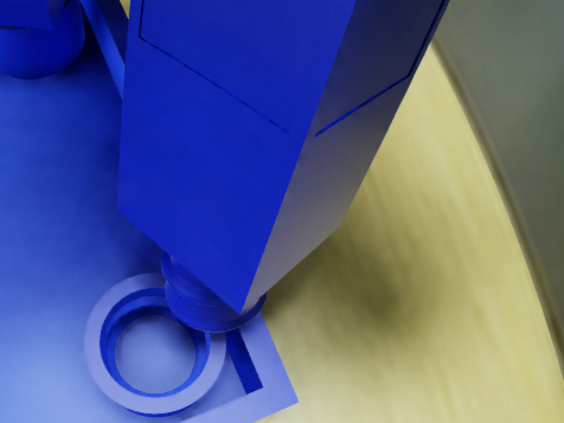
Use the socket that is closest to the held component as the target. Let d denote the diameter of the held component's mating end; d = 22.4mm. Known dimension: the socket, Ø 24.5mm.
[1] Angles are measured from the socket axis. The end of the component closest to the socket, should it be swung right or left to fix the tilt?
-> It should be swung right.

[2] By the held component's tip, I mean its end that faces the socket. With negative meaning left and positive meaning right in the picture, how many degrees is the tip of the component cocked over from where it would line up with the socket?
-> -4°

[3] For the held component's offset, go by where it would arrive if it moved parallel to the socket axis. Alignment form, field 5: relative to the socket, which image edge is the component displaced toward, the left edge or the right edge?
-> Right edge

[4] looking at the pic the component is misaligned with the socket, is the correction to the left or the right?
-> to the left

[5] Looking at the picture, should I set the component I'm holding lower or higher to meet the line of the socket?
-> lower

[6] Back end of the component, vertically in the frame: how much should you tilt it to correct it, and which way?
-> 20°, down

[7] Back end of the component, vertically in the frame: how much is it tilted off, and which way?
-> 20°, up
